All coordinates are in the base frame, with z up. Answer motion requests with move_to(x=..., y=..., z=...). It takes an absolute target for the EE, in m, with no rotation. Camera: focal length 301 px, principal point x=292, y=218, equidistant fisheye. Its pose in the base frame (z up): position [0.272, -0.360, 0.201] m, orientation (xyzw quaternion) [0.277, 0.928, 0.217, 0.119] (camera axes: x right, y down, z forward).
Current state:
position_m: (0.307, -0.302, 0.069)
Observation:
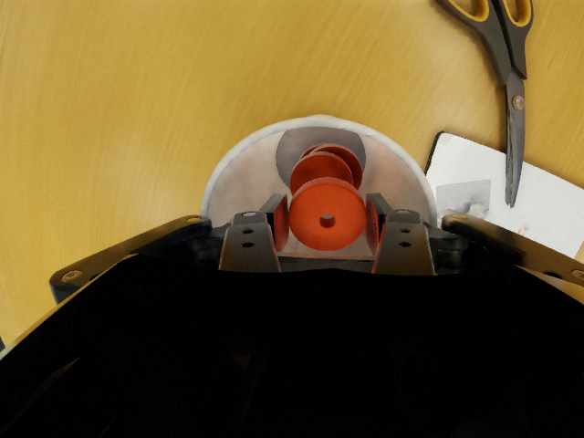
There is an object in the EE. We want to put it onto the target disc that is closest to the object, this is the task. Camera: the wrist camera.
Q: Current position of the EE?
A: (0.307, -0.302, 0.069)

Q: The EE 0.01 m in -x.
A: move_to(x=0.297, y=-0.302, z=0.069)
